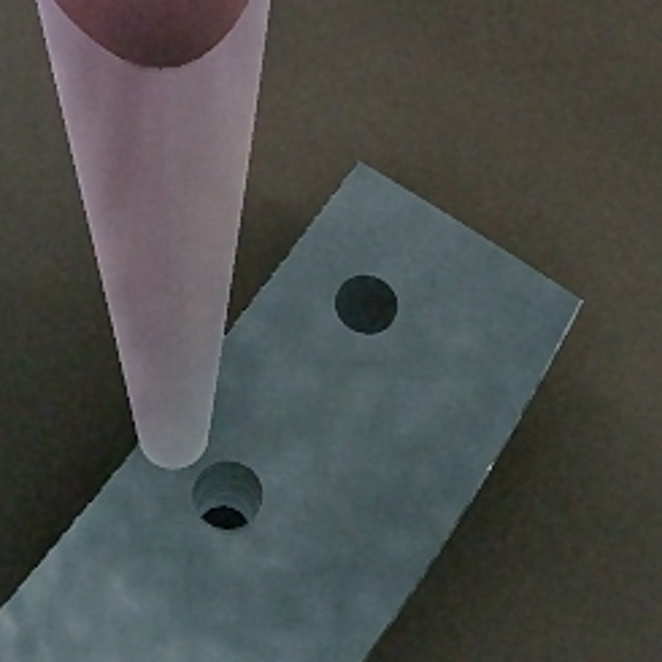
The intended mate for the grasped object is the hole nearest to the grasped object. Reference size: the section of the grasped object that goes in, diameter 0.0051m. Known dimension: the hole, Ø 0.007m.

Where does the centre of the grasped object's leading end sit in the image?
x=173, y=441
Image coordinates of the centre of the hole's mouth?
x=227, y=494
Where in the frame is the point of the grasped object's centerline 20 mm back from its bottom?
x=170, y=349
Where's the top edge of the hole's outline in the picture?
x=226, y=460
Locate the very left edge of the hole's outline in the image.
x=192, y=495
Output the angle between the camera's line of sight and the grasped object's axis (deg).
13
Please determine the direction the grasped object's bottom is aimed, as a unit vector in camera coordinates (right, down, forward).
[0.04, 0.45, 0.89]
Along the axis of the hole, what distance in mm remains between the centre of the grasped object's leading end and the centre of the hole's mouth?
Can't tell exactly from nearly end-on: roughly 20 to 31 mm. A side view would help.
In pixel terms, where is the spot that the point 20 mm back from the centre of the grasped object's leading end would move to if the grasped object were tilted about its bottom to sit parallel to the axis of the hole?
x=158, y=341
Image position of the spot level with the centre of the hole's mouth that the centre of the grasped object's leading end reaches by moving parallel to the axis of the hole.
x=182, y=501
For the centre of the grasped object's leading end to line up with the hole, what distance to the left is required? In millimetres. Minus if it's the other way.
-4.5
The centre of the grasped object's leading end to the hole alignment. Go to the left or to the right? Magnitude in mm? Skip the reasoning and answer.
4.5 mm right
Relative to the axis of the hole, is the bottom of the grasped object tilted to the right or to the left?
Left
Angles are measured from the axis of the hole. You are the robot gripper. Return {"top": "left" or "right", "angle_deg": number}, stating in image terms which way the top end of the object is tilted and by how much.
{"top": "right", "angle_deg": 2}
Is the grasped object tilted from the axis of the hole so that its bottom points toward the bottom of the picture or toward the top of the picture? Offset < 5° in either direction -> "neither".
neither
